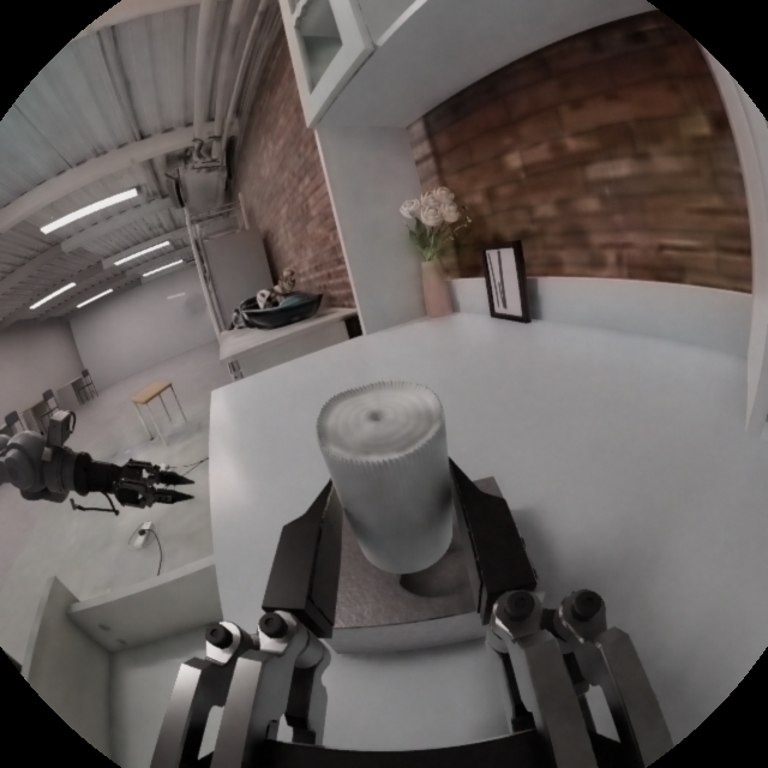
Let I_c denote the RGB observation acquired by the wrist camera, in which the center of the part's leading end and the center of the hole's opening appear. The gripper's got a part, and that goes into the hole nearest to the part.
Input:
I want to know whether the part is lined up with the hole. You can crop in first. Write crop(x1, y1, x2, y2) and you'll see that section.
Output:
crop(270, 280, 650, 660)
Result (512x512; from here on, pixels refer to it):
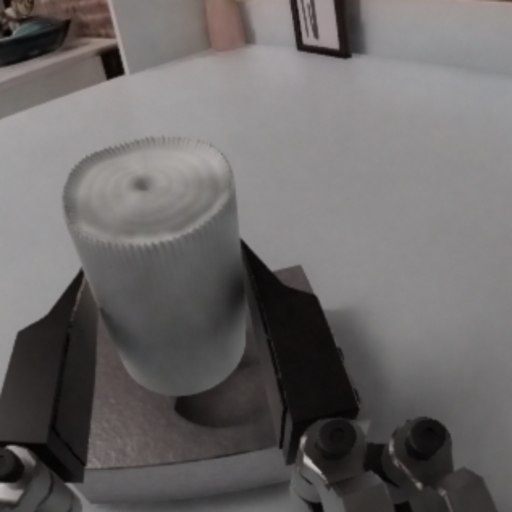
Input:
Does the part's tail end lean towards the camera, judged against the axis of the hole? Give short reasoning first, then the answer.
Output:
If it were straight, the part would be seen about 42° from end-on
It's seen about 32° from end-on
Its tail end leans 42 - 32 = 10° towards the camera, so its lower end points away from the camera
=> Yes
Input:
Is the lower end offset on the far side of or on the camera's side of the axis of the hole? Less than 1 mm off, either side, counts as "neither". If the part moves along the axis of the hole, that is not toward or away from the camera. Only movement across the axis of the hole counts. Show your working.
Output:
Lower end at [182, 342], hole at [224, 374]
Gap along the axis ≈ 18.7 mm
Pushed straight in, it lands at [192, 377]
Its miss has a component of 4.6 px away from the camera
Scale that way ≈ 2.32 px/mm
Offset = 4.6 / 2.32 = 2.0 mm
=> Far side
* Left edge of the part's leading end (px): [121, 354]
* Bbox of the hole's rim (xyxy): [163, 329, 286, 427]
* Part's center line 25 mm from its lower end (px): [171, 294]
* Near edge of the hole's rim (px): [238, 425]
